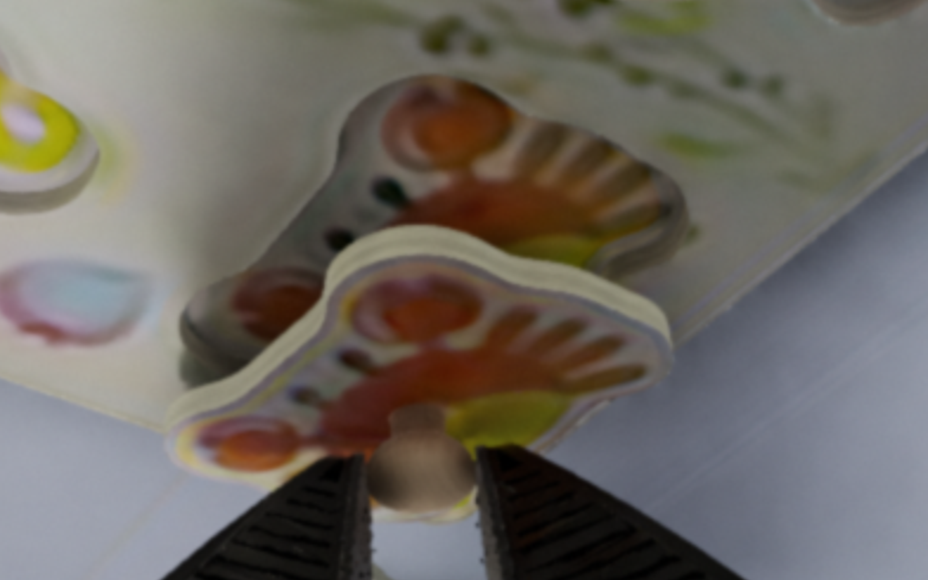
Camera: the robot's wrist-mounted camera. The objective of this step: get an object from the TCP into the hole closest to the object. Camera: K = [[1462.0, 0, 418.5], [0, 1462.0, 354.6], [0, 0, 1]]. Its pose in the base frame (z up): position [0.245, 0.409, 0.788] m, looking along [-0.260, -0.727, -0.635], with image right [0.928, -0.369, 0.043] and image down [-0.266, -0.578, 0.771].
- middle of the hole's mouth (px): [423, 281]
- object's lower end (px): [405, 382]
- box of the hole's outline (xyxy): [182, 79, 686, 439]
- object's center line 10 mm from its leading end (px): [409, 455]
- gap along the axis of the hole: 9.7 mm
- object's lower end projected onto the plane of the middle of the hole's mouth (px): [402, 321]
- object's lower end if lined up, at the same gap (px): [427, 342]
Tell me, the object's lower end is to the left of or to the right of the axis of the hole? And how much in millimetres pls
left, 2.8 mm
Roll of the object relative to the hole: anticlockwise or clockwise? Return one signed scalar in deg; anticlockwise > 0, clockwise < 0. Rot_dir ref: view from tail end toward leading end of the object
0
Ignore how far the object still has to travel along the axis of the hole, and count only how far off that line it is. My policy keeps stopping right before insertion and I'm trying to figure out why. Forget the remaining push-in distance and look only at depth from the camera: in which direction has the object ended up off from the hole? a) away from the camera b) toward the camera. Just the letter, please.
a
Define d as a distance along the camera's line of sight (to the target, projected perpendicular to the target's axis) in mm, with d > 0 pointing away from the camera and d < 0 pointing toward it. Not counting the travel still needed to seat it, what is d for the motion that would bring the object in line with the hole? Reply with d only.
-7.3
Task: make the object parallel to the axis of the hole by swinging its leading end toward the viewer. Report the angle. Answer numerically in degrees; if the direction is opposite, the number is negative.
-8
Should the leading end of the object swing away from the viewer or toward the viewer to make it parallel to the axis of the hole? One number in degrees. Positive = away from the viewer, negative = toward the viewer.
8
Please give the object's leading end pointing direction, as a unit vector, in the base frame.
[0.04, 0.13, -0.99]
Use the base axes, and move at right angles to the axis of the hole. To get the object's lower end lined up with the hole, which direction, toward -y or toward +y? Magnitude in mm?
+y, 5.9 mm
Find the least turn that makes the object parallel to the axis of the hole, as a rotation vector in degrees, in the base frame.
[-7, 2, 0]
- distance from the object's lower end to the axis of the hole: 7.8 mm
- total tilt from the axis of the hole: 8 degrees
